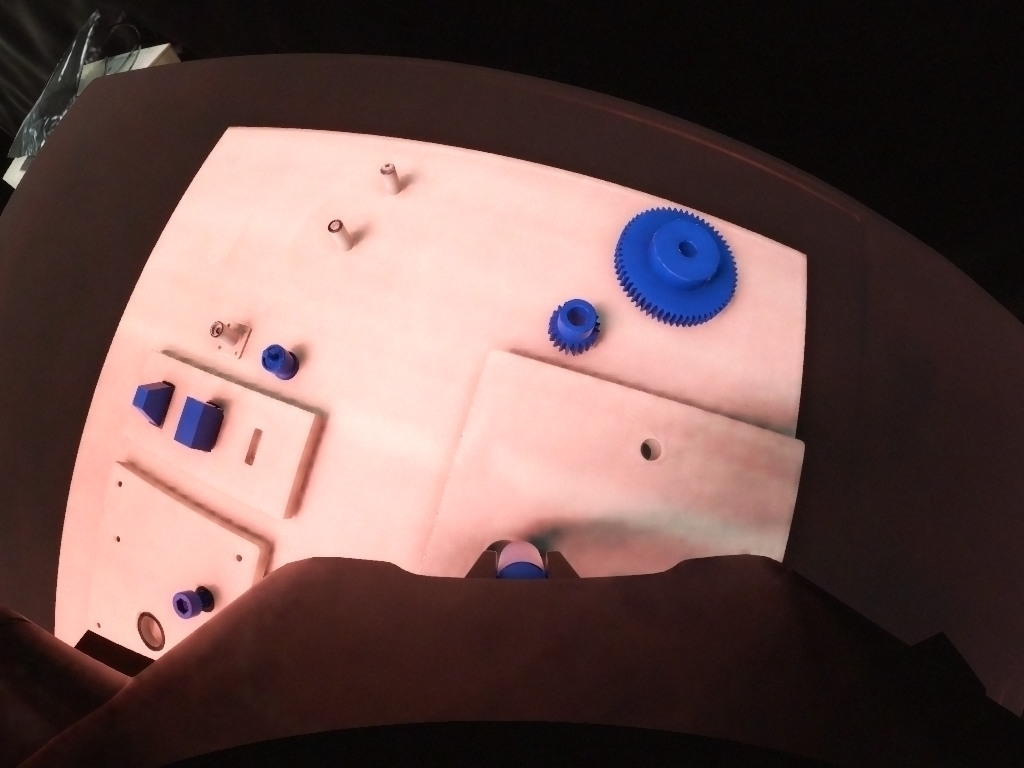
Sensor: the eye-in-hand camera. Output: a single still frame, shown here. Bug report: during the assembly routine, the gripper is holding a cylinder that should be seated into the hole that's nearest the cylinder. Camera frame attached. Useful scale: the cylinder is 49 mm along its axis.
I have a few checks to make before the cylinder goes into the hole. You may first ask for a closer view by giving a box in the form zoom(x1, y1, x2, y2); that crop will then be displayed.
zoom(460, 520, 580, 640)
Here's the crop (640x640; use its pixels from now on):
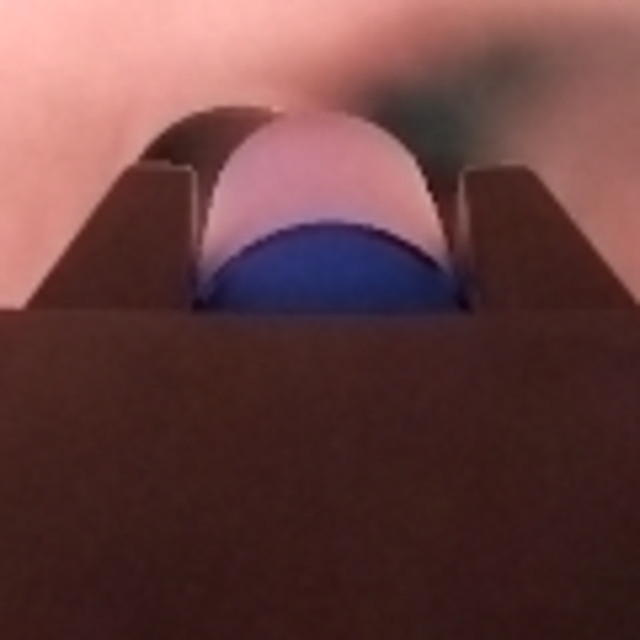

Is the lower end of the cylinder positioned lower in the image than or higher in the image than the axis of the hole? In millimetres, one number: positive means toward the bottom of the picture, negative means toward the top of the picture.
-1

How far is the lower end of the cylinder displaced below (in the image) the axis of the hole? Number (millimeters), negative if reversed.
-1

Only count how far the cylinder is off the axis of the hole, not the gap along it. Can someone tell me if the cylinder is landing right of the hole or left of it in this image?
It's landing right of it.

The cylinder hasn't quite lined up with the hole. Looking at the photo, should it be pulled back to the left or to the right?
It should be pulled back to the left.

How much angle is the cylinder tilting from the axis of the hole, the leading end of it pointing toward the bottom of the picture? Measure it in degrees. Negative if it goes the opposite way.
-0.5

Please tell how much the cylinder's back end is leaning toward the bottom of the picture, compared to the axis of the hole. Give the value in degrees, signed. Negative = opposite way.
0.5

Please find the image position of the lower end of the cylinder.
(320, 216)

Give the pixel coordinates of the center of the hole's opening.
(239, 221)

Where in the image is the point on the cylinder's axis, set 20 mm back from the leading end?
(324, 266)

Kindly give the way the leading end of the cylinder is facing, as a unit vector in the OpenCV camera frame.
[0.01, 0.22, 0.97]

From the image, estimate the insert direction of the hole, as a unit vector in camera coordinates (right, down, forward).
[0.00, 0.23, 0.97]

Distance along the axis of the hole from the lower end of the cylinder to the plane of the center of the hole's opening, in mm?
Can't tell exactly when looking along the axis: probably 0 to 17 mm. A side view would settle it.

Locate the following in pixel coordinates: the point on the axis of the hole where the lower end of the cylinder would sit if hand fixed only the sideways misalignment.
(239, 224)

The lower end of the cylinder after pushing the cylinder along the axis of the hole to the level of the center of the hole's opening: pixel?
(320, 213)

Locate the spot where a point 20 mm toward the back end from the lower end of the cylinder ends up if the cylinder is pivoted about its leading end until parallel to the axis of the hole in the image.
(327, 264)
